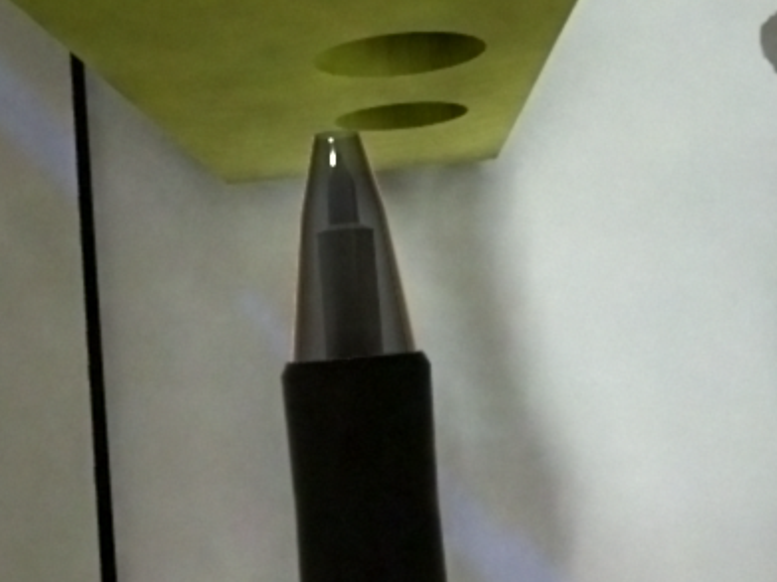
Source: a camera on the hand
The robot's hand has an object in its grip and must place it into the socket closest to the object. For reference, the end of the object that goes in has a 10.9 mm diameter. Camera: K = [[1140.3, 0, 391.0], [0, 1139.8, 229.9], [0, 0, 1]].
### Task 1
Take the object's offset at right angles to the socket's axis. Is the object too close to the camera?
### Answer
No.

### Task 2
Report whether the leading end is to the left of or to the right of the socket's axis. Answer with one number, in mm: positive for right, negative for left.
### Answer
-5.2

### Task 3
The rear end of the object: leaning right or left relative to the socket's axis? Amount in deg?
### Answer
0°

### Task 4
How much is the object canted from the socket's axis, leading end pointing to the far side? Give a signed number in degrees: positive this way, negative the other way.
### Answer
0

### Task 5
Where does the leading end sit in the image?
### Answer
(336, 134)

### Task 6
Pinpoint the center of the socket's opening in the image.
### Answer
(399, 56)

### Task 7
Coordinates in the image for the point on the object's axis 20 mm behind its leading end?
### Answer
(358, 397)

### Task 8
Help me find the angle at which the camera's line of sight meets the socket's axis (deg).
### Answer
76

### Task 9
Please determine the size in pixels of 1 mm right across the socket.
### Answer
13.5

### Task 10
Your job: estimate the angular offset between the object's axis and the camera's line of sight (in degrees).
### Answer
80

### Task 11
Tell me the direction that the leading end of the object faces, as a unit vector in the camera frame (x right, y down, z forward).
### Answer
[-0.09, -0.99, 0.09]

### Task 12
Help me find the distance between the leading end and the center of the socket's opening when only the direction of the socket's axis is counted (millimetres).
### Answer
4.8

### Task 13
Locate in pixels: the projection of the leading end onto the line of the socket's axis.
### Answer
(405, 119)

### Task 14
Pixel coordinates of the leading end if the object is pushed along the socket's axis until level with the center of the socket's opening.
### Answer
(331, 73)
